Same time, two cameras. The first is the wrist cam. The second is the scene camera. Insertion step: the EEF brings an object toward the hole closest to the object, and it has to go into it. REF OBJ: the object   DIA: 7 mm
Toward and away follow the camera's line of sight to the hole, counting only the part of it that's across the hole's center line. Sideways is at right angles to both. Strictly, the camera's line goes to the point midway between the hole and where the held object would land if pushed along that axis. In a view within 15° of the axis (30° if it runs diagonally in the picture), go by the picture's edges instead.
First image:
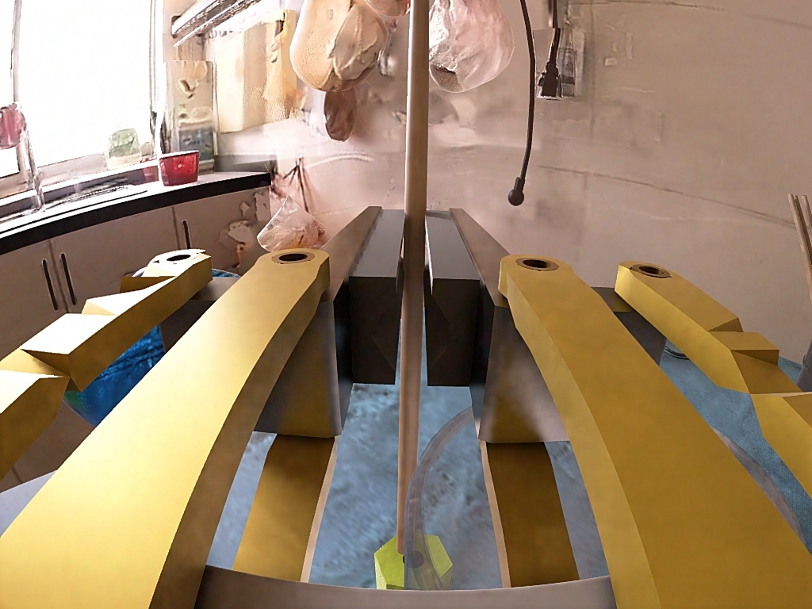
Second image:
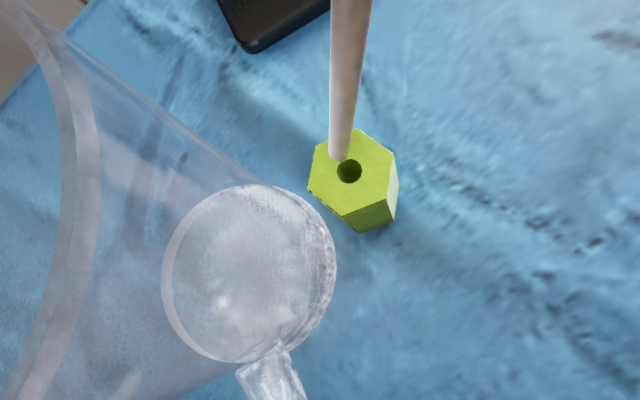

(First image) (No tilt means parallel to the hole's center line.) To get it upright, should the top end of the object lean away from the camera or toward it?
toward
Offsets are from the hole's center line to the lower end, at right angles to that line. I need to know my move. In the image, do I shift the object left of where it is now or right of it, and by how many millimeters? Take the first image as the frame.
Right of it, 3.7 mm
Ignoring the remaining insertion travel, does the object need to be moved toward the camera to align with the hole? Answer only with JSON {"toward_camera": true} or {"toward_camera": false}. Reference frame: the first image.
{"toward_camera": false}
